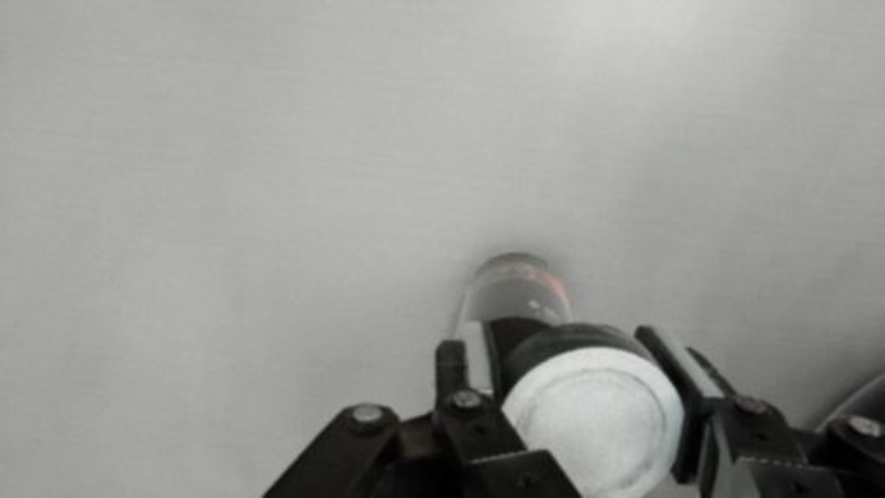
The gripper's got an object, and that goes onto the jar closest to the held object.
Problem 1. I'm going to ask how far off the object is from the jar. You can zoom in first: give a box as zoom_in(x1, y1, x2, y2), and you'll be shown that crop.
zoom_in(370, 78, 790, 498)
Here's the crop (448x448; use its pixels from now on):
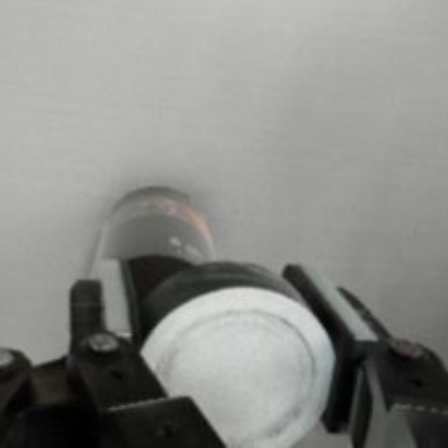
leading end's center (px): [219, 346]
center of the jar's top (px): [155, 327]
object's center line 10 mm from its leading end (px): [231, 373]
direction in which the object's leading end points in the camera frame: [-0.04, -0.32, 0.95]
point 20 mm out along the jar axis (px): [155, 361]
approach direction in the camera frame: [0.11, -0.20, 0.97]
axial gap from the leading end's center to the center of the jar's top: 33.2 mm
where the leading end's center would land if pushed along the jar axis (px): [207, 291]
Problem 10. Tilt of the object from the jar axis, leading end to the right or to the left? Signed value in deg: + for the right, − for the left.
-8
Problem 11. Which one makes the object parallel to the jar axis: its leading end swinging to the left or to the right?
right
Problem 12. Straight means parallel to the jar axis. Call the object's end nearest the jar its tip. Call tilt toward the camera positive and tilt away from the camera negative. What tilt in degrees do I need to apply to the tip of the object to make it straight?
-8°
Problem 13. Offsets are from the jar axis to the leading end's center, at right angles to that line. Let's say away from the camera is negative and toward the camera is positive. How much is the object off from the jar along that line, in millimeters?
+9.0 mm
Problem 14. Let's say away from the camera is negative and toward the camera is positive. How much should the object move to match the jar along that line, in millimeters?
-9.0 mm
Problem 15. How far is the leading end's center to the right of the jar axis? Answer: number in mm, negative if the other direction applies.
+14.5
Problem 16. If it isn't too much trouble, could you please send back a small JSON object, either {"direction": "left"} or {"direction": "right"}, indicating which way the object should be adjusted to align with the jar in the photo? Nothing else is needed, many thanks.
{"direction": "left"}
